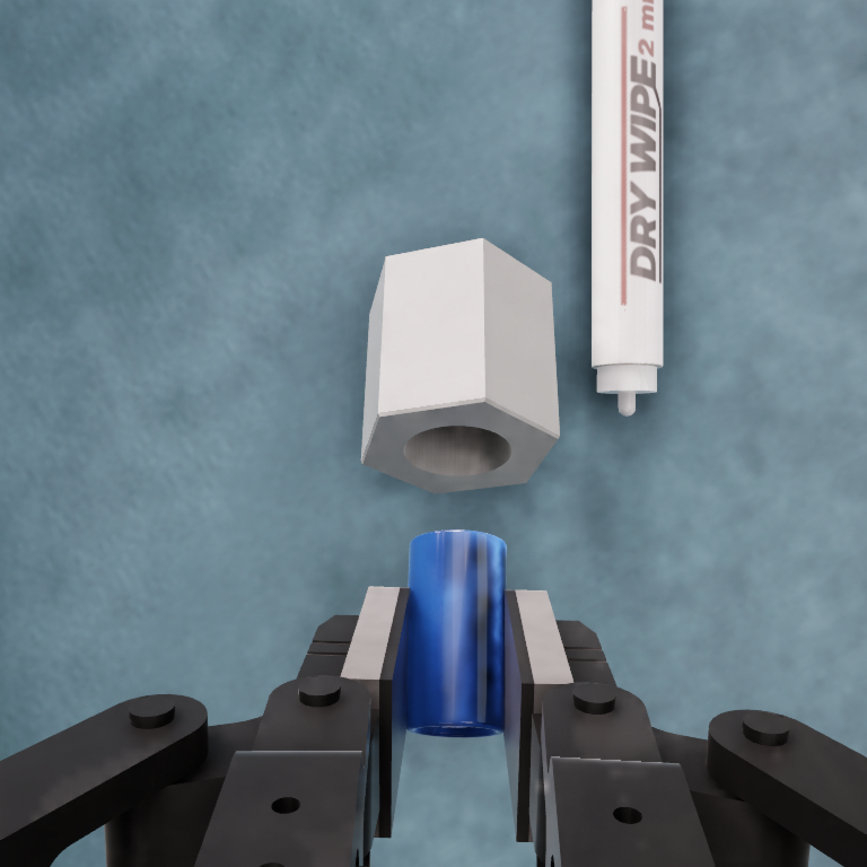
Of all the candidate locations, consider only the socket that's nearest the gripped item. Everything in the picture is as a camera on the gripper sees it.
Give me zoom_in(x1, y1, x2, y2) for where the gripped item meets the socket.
zoom_in(180, 370, 620, 810)
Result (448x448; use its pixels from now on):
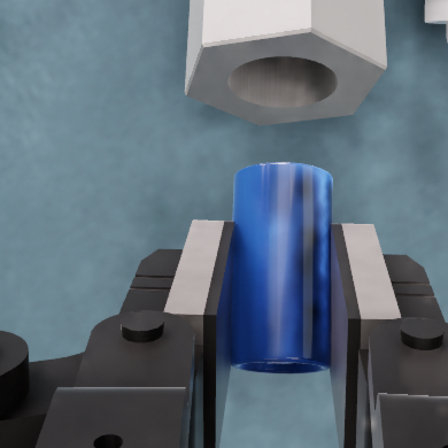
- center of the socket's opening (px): x=282, y=83
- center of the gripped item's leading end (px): x=283, y=177
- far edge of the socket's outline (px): x=282, y=107
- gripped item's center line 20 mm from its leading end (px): x=281, y=300
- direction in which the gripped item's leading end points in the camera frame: [0.02, -0.91, 0.41]
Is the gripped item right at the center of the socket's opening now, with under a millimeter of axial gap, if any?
no
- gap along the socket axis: 17.2 mm
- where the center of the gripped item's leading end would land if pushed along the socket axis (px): x=283, y=84
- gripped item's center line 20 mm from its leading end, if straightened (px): x=283, y=297
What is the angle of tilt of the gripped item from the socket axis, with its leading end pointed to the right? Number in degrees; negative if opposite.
1
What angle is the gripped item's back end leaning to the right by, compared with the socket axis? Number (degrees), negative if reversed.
-1
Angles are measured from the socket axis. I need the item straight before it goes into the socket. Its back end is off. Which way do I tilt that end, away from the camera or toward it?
Toward the camera.
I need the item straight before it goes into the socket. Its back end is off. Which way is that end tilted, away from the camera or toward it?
Away from the camera.
